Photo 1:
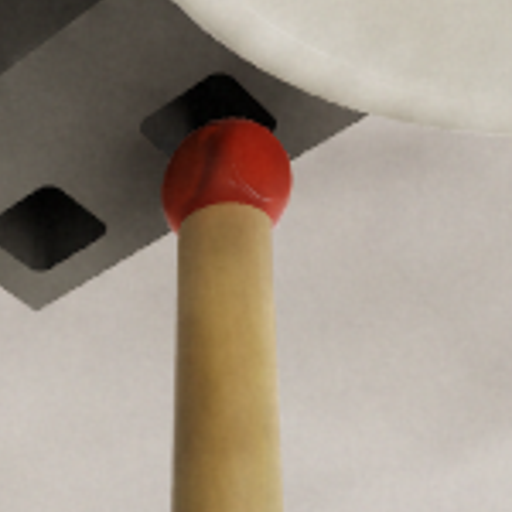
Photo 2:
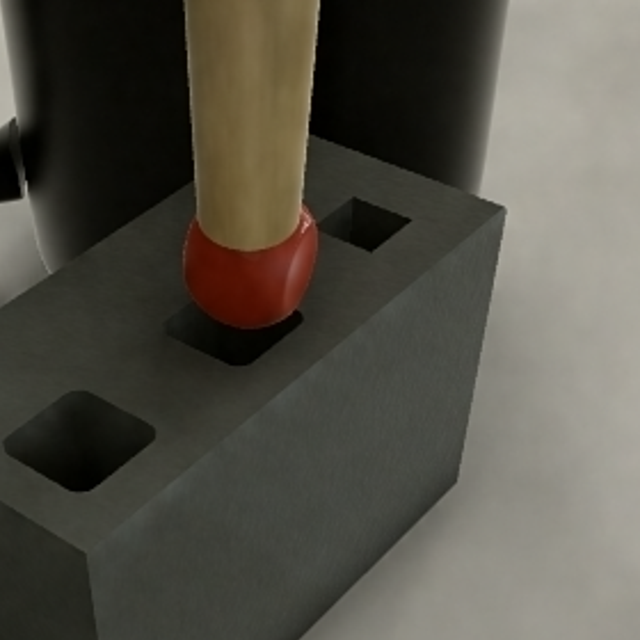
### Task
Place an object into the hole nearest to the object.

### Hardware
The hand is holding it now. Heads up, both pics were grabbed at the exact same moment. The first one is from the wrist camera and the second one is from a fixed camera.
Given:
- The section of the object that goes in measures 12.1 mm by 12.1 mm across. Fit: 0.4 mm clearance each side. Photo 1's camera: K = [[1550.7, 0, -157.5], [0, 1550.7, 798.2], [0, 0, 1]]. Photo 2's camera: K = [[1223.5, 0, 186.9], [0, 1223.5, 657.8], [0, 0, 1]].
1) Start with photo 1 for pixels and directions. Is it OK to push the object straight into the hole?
No. Swing the object's tail end 3° right and 8° towards the camera, pivoting on its leading end. Roll it 14° clockwise, as seen from its tail end. Shift the object 2.0 mm left. Then guide it straight in.
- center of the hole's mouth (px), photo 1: [207, 126]
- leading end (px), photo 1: [226, 139]
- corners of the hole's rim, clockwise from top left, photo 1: [132, 126], [221, 66], [283, 126], [195, 180]
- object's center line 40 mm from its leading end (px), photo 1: [227, 446]
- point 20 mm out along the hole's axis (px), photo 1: [215, 259]
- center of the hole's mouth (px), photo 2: [232, 322]
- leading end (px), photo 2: [249, 301]
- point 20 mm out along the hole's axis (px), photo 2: [231, 158]
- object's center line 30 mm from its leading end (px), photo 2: [252, 56]
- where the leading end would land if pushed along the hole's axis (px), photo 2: [249, 319]
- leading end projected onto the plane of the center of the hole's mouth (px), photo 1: [225, 123]
